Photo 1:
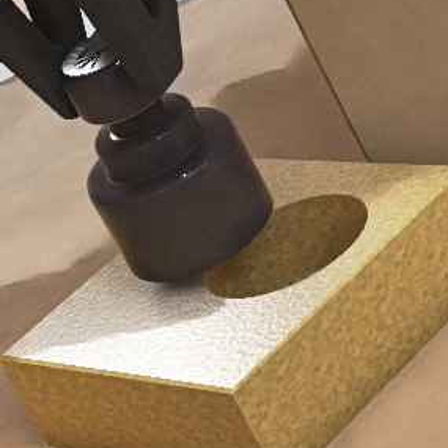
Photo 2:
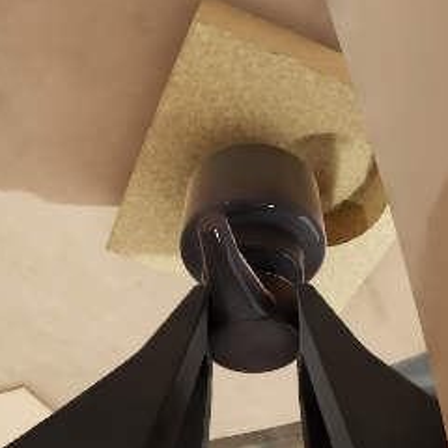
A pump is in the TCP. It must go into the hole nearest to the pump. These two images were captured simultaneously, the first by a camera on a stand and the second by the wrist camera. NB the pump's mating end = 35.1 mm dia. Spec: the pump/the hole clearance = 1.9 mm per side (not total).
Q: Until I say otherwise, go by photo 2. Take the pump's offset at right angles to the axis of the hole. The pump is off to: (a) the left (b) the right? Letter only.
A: a
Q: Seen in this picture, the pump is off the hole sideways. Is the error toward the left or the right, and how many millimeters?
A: Toward the left, 19.3 mm
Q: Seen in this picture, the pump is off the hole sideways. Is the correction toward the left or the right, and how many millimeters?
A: Toward the right, 19.3 mm
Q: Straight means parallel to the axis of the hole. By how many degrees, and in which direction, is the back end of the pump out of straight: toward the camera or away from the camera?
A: 4°, away from the camera
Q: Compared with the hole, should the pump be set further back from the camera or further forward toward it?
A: Further back
